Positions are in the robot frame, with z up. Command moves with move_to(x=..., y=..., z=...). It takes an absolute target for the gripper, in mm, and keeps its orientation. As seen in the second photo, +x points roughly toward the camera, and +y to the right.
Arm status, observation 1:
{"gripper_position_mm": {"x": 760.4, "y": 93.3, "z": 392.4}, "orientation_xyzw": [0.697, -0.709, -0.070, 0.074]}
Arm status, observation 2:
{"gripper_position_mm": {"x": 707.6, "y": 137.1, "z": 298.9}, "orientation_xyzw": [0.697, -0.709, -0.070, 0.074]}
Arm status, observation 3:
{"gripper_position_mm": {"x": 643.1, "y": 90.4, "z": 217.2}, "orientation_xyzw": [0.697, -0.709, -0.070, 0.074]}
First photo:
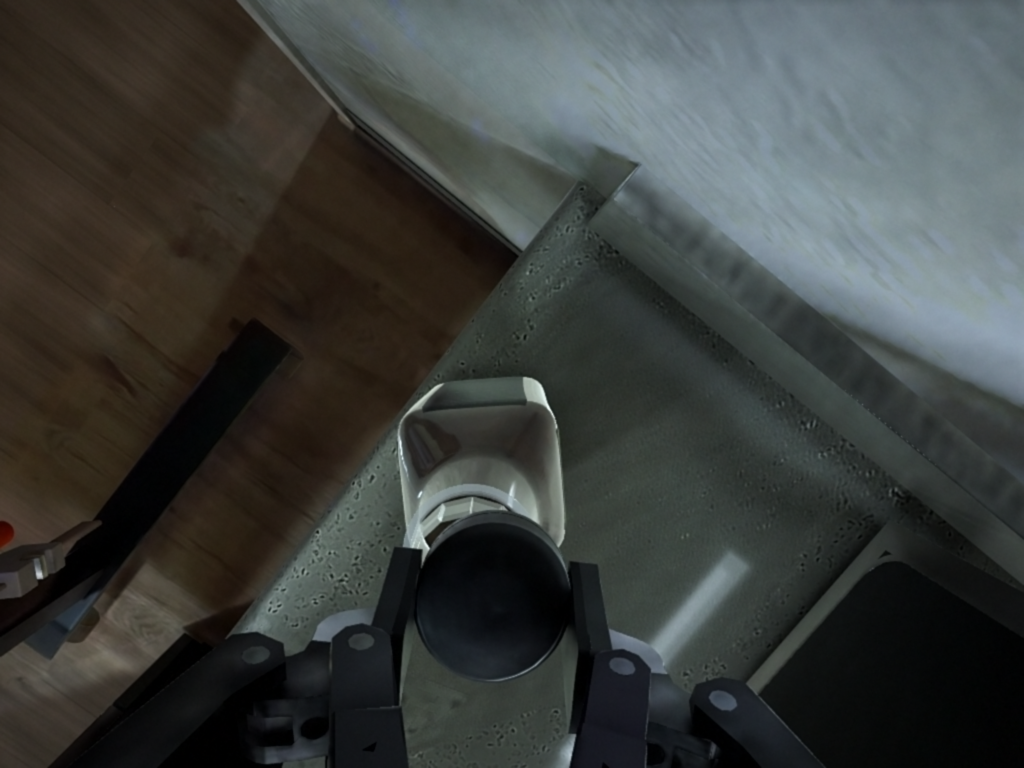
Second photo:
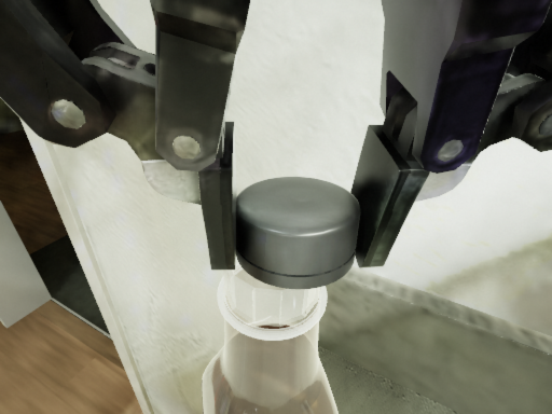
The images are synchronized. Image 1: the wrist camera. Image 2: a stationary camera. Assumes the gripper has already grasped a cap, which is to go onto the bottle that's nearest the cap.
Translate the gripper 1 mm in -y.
move_to(x=643.1, y=89.4, z=217.2)
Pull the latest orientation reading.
[0.697, -0.709, -0.070, 0.074]
